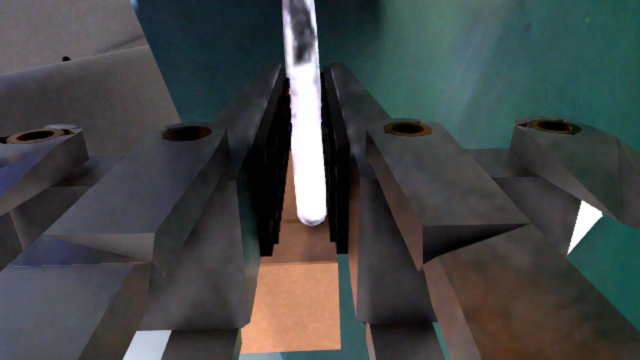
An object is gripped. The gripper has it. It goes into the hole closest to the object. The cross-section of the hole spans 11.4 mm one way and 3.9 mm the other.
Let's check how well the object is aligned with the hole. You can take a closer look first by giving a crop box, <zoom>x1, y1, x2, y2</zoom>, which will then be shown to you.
<zoom>250, 110, 380, 240</zoom>
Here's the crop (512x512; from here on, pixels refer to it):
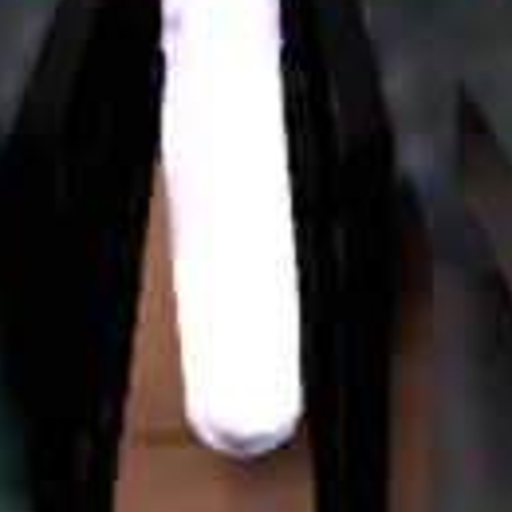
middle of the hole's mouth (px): x=190, y=437
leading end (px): x=246, y=446
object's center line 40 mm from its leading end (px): x=221, y=55
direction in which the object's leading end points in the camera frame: [0.04, 0.84, 0.54]
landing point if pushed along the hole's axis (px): x=247, y=462

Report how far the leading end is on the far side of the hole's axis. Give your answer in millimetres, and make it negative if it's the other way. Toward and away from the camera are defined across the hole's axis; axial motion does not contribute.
-5.9

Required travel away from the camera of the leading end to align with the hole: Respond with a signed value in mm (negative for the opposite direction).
5.9

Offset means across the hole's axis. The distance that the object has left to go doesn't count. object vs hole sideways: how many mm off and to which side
5.2 mm, right

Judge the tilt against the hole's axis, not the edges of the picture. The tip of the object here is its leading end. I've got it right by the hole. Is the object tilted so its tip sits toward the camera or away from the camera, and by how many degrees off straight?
Tip away from the camera, 11.1°

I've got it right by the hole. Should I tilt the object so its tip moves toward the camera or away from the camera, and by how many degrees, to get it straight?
Tip toward the camera, 11.1°
